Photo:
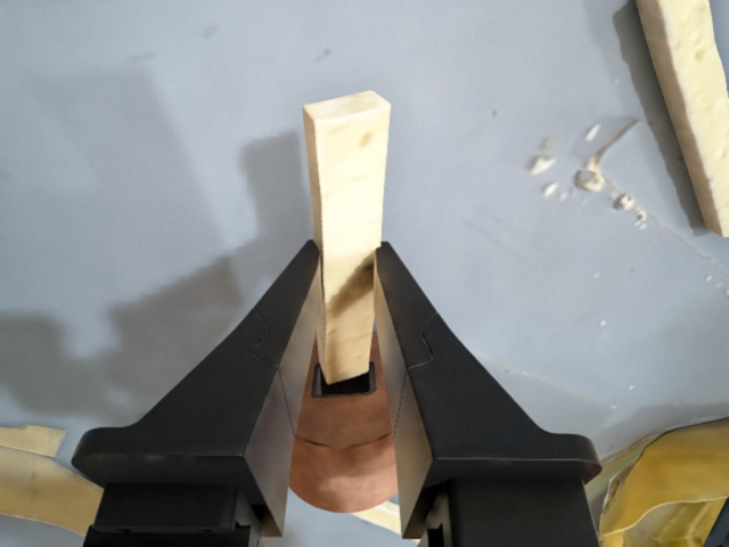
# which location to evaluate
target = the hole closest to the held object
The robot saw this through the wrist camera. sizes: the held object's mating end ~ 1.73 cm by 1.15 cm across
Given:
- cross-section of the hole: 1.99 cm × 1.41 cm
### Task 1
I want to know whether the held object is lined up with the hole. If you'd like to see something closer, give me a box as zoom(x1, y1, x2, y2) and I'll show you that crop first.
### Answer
zoom(240, 190, 470, 420)
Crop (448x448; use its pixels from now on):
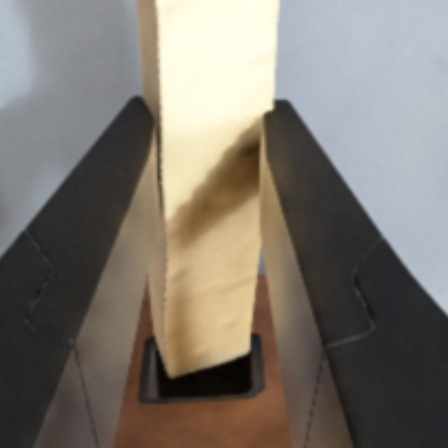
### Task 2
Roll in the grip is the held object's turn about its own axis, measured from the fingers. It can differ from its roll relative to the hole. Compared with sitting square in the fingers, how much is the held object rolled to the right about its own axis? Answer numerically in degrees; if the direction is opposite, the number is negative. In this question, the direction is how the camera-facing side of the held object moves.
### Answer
21
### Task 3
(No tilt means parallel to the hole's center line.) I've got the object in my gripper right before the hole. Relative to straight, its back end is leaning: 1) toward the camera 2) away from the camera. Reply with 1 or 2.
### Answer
1
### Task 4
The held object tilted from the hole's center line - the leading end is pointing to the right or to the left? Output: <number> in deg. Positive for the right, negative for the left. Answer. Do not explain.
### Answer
-1
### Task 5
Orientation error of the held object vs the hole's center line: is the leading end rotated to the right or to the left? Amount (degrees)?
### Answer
1° left
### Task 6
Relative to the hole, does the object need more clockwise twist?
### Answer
Yes.
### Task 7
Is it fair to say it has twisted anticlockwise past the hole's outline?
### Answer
Yes
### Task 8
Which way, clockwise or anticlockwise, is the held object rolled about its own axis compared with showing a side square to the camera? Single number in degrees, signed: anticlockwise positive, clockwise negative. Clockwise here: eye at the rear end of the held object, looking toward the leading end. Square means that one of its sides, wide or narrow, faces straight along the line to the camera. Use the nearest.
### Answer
19
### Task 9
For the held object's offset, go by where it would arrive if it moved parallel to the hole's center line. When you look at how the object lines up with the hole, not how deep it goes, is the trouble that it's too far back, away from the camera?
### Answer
Yes
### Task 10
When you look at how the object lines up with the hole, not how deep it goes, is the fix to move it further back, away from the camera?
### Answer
No
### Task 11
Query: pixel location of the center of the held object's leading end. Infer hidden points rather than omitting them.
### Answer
(200, 345)
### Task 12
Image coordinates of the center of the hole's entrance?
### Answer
(201, 367)
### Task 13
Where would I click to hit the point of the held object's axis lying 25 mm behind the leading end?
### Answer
(200, 258)
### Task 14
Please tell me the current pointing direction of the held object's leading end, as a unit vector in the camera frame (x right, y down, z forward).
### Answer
[-0.03, 0.71, 0.70]
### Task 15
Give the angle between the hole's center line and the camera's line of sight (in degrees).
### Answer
42
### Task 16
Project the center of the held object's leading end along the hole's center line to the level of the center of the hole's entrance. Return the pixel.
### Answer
(201, 363)
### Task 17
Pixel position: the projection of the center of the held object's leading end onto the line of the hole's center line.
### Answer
(200, 348)
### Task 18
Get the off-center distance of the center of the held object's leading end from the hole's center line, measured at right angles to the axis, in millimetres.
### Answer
0.8
